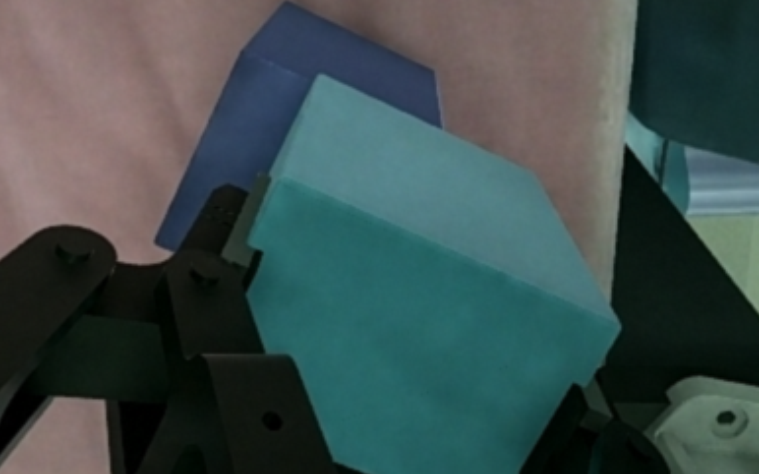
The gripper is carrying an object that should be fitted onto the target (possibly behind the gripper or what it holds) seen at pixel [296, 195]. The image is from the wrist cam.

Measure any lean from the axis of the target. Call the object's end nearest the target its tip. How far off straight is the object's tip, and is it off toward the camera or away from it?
4°, away from the camera
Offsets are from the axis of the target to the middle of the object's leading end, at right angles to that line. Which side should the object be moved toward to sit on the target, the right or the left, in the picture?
left
